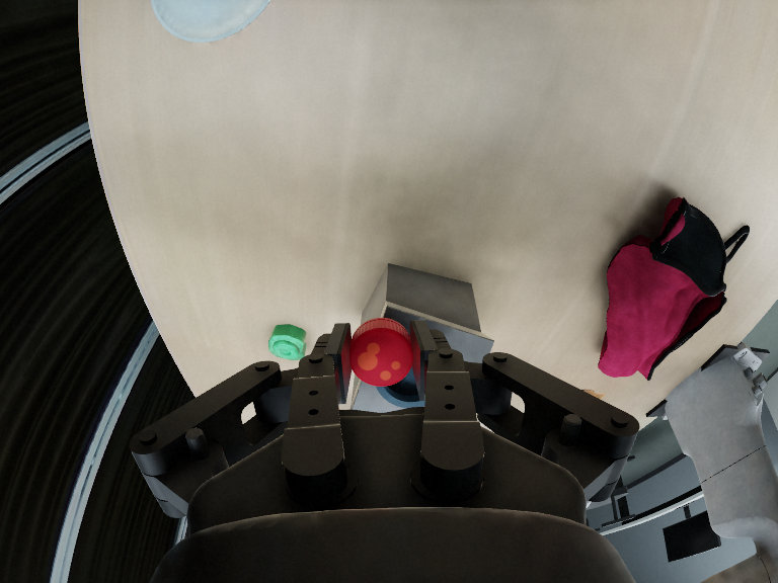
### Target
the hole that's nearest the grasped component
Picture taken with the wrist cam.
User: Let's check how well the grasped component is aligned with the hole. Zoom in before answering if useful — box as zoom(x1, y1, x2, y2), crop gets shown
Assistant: zoom(290, 270, 500, 480)
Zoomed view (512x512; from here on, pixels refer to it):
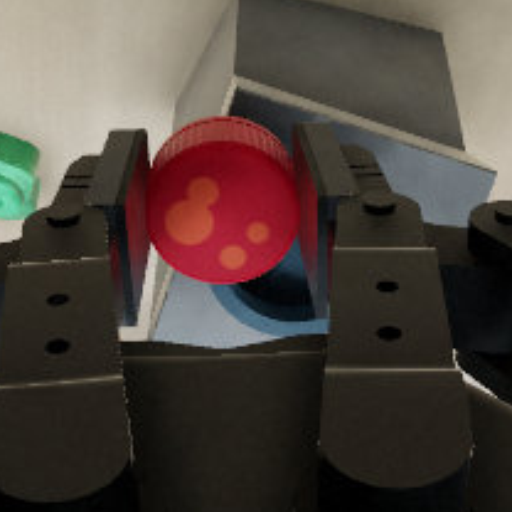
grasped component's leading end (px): [222, 186]
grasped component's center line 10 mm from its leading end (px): [222, 205]
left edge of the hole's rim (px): [221, 265]
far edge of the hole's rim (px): [310, 320]
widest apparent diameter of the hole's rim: 155 px
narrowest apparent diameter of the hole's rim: 145 px
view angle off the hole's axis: 18 degrees
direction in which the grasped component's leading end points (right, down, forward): [-0.04, -0.21, 0.98]
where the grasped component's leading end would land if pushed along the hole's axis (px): [222, 180]
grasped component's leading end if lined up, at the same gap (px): [299, 257]
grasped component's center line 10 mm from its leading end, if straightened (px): [222, 197]
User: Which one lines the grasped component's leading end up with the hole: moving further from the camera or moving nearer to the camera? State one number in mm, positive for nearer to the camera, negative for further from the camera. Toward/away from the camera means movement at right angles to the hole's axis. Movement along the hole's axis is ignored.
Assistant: -18.0
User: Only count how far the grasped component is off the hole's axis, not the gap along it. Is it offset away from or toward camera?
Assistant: Toward
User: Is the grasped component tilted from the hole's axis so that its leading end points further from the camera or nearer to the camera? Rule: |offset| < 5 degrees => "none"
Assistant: nearer
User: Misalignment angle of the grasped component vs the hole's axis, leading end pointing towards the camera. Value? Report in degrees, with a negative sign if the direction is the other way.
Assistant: 9
